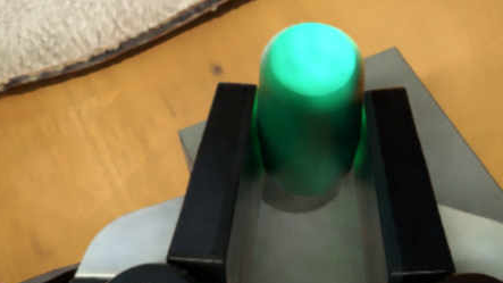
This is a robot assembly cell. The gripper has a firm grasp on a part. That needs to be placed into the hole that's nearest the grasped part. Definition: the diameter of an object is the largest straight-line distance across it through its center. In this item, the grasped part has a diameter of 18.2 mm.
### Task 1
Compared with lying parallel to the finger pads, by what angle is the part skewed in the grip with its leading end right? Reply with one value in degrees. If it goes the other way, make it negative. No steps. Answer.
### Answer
-3

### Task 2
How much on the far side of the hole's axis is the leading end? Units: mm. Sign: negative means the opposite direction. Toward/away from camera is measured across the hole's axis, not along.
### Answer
-4.7

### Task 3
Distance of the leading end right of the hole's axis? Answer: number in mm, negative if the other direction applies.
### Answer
1.7

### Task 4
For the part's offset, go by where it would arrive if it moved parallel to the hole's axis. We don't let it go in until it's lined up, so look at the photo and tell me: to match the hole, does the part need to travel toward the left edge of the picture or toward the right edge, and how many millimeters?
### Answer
Toward the left edge, 1.7 mm

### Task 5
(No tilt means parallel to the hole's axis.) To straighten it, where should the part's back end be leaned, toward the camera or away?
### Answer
It should be leaned away from the camera.

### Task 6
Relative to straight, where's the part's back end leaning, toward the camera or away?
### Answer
It's leaning toward the camera.

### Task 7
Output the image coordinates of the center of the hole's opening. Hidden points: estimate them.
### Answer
(296, 167)

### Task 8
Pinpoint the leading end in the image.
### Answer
(307, 151)

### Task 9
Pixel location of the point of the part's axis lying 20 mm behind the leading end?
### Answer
(315, 103)

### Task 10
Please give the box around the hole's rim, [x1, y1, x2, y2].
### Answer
[247, 125, 345, 213]

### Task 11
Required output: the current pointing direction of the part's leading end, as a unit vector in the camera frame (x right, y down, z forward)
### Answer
[0.01, 0.40, 0.92]

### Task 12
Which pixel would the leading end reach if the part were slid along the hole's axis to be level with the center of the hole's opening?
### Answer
(301, 187)
